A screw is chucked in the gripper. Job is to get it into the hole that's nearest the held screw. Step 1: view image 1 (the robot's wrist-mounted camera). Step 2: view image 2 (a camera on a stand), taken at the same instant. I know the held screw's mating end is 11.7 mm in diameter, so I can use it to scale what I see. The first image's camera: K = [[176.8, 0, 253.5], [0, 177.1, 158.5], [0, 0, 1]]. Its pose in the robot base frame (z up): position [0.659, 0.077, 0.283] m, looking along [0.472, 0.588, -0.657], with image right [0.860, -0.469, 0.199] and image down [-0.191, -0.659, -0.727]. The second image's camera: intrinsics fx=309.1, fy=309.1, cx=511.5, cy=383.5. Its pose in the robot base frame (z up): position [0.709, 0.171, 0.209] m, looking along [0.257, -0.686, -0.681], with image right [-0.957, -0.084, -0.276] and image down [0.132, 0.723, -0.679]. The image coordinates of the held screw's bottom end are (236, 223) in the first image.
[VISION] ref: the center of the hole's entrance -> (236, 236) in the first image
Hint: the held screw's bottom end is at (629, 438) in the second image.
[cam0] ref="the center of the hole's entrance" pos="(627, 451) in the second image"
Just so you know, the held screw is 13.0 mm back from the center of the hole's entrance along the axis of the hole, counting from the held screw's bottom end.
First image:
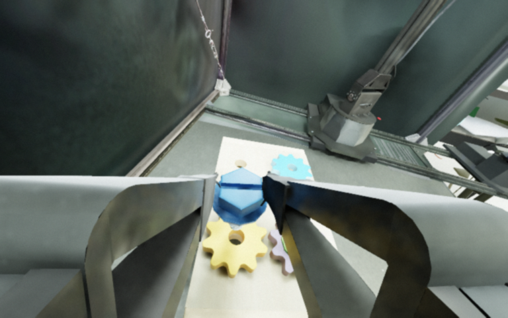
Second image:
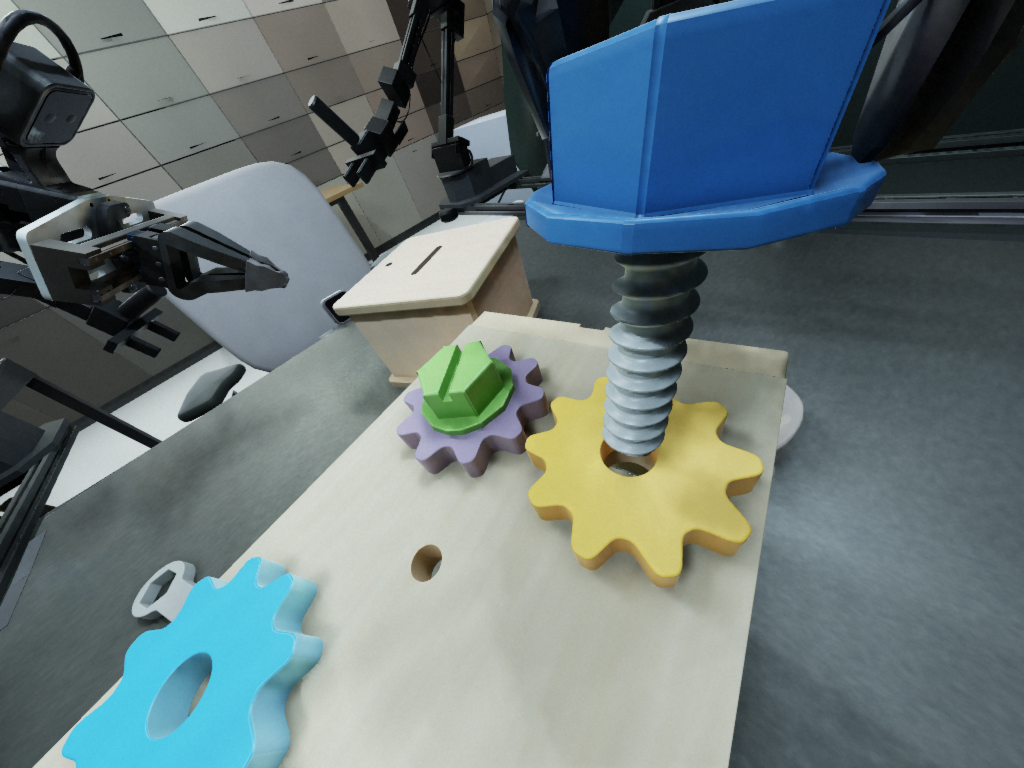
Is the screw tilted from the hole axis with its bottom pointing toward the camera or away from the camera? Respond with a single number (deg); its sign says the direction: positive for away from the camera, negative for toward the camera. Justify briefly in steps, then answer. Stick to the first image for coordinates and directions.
If it were straight, the screw would be seen about 28° from end-on
It's seen about 19° from end-on
Its top leans 28 - 19 = 9° toward the camera, so its bottom points away from the camera
So: 9

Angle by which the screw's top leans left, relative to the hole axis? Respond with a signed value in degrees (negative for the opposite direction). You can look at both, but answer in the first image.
2

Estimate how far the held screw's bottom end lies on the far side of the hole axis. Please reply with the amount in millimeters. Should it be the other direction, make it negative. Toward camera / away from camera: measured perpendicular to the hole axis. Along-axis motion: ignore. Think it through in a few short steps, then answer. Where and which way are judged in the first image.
The first image: bottom at (236, 223), hole at (236, 236)
The second image: bottom at (629, 438), hole at (627, 451)
Let g be the gap along the axis, d the offset away from the first image's camera, and s the offset to the right in the first image
s ≈ -2.9 mm
In the first image it looks 8.7 mm out along the axis: 0.42 g + 0.91 d + 0.02 s = 8.7
In the second image it looks 2.8 mm out along the axis: 0.52 g - 0.72 d + 0.46 s = 2.8
Solving: g = 13.0 mm, d = 3.6 mm
So: 3.6
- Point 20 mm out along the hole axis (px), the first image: (240, 224)
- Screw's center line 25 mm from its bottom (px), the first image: (238, 211)
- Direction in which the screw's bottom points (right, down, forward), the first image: [-0.13, 0.63, 0.77]
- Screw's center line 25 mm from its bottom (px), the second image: (645, 336)
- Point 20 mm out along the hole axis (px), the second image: (625, 400)
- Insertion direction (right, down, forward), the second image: [0.28, 0.68, 0.68]
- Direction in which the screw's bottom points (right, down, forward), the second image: [0.14, 0.76, 0.64]
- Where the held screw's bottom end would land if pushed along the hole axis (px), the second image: (630, 468)
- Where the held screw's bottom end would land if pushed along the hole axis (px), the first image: (234, 231)

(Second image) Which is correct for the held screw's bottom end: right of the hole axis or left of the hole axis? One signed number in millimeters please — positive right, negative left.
0.5

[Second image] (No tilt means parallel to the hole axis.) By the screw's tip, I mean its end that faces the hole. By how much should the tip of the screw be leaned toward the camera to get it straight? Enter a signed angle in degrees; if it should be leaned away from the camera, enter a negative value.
-7°

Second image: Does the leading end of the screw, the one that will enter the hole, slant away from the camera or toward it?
toward
